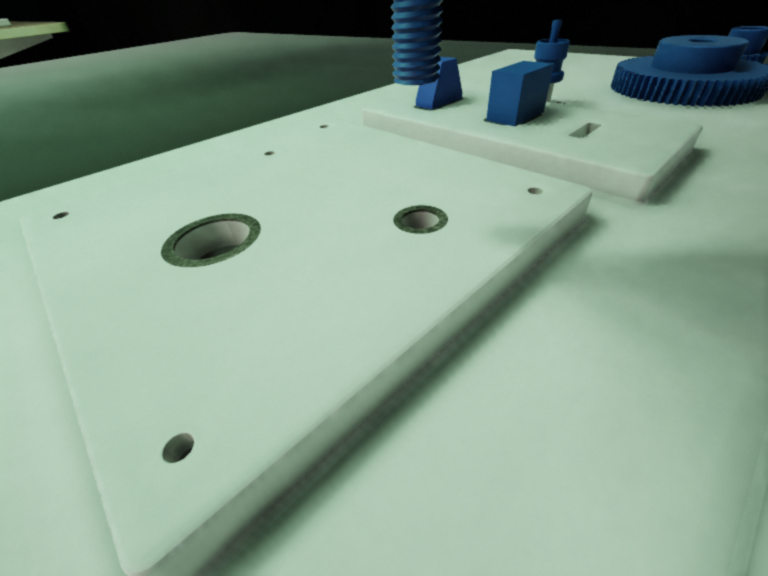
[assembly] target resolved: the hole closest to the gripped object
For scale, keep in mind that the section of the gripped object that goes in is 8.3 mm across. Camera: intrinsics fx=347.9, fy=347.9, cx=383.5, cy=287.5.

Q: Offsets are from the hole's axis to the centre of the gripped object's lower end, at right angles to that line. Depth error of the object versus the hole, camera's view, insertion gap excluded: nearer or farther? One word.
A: nearer
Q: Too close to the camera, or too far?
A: Too close.
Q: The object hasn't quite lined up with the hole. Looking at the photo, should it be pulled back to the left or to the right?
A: It should be pulled back to the right.
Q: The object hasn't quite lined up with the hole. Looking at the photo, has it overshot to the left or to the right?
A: It has overshot to the left.
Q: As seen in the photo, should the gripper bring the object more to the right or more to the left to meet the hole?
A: It should bring it more to the right.
